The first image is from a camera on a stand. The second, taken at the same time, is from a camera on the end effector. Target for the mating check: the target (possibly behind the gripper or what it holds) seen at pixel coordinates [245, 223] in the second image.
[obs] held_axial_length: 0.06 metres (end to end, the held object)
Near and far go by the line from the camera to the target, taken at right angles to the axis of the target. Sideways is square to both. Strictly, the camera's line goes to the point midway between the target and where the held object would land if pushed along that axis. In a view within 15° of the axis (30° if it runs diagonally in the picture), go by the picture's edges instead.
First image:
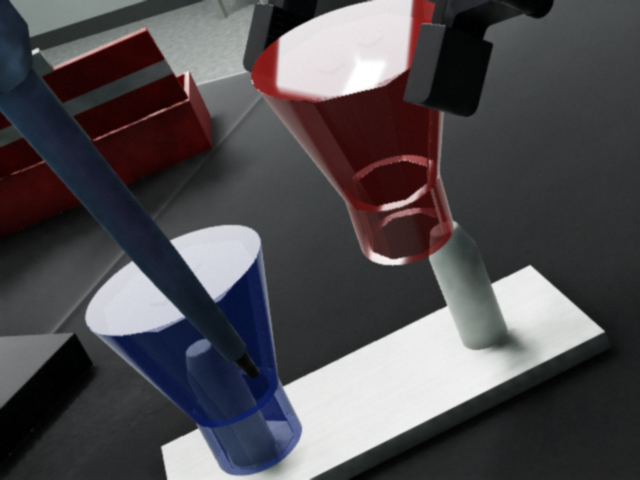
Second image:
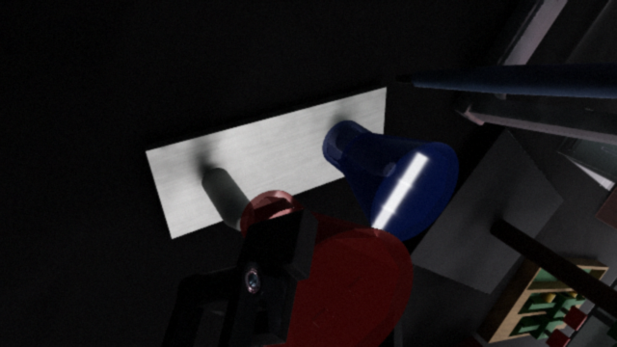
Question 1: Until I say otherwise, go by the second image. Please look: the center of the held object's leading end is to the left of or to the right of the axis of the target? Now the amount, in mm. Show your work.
Leading end at (270, 219), target at (245, 223)
Gap along the axis ≈ 2.5 mm
Pushed straight on, it lands at (268, 216)
Its miss has a component of 22.6 px to the right
Scale that way ≈ 2.42 px/mm
Offset = 22.6 / 2.42 = 9.3 mm
So: Right, 9.3 mm

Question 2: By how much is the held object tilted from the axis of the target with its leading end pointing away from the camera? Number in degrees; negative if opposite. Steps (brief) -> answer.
If it were straight, the held object would be seen about 43° from end-on
It's seen about 34° from end-on
Its tail end leans 43 - 34 = 9° nearer to the camera, so its leading end points further from the camera
So: 9

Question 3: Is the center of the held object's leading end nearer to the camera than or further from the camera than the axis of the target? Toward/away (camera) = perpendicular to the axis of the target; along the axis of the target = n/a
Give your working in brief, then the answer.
The second image: leading end at (270, 219), target at (245, 223)
The first image: leading end at (407, 235), target at (443, 228)
Let g be the gap along the axis, d the offset away from the second image's camera, and s the offset to the right in the second image
s ≈ 9.4 mm
In the second image it looks 4.6 mm out along the axis: 0.66 g + 0.75 d - 0.03 s = 4.6
In the first image it looks 1.6 mm out along the axis: 0.9 g + 0.37 d - 0.24 s = 1.6
Solving: g = 2.5 mm, d = 4.3 mm
So: Further
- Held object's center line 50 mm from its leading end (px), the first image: (359, 80)
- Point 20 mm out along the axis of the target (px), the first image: (419, 167)
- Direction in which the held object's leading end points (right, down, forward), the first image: [0.29, 0.79, 0.54]
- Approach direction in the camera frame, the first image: [0.37, 0.83, 0.42]
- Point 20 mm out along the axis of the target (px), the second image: (265, 252)
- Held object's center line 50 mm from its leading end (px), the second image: (327, 287)
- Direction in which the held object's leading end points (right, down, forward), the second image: [-0.44, -0.34, 0.83]
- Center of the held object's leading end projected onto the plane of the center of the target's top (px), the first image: (410, 243)

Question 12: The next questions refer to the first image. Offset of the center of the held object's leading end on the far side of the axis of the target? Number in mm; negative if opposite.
-1.3

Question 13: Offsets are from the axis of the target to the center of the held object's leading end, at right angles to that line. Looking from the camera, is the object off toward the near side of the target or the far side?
Near side

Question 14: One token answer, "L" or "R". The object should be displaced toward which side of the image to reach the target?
R

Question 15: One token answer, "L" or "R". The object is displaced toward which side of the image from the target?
L
